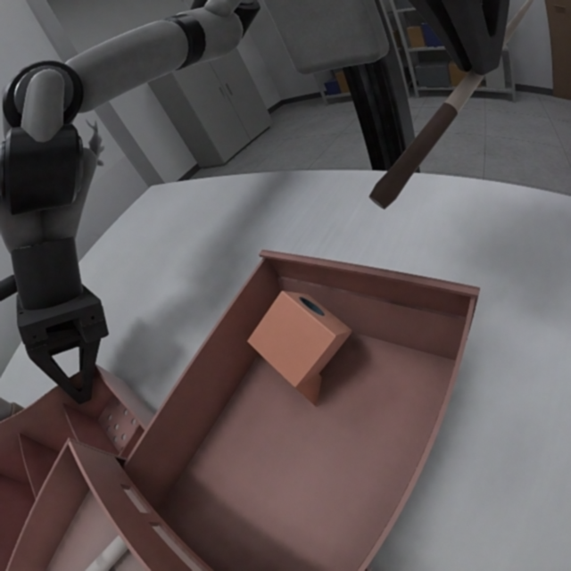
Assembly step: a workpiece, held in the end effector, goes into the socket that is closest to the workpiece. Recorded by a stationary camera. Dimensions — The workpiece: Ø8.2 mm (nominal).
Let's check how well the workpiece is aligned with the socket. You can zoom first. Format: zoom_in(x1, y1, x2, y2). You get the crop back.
zoom_in(220, 90, 480, 350)
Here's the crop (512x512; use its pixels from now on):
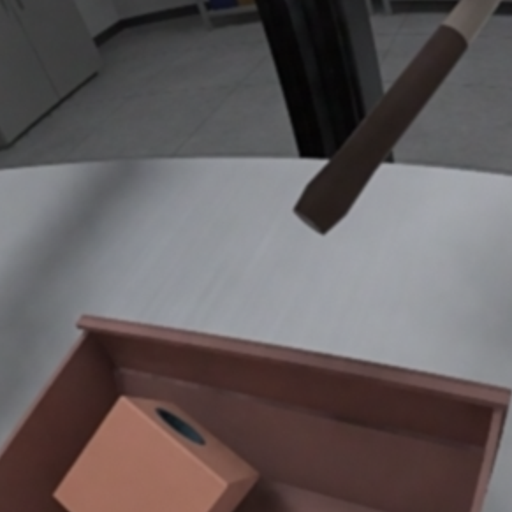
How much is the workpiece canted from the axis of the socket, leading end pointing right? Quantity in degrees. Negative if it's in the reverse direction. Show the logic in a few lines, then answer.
Leading end at (308, 222)
50 mm back along its center line: (464, 23)
If it were straight, that would be at (441, 19)
The difference has a component of 21.2 px right
At about 5.52 px/mm, that's 21.2 / 5.52 = 3.8 mm
Its back end leans asin(3.8 / 50) = 4° that way, so its leading end points left
Final answer: -4
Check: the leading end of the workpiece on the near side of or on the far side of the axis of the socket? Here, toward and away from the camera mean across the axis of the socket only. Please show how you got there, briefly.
Leading end at (308, 222), socket at (180, 426)
Gap along the axis ≈ 42.1 mm
Pushed straight in, it lands at (165, 427)
Its miss has a component of 9.4 px to the near side
Scale that way ≈ 1.2 px/mm
Offset = 9.4 / 1.2 = 7.8 mm
Final answer: Near side
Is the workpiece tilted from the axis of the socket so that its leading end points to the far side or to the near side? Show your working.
If it were straight, the workpiece would be seen about 102° from end-on
It's seen about 98° from end-on
Its back end leans 102 - 98 = 4° to the near side, so its leading end points to the far side
Final answer: Far side
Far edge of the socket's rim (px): (183, 421)
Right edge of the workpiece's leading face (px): (325, 236)
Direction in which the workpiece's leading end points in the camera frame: [-0.60, 0.75, 0.28]
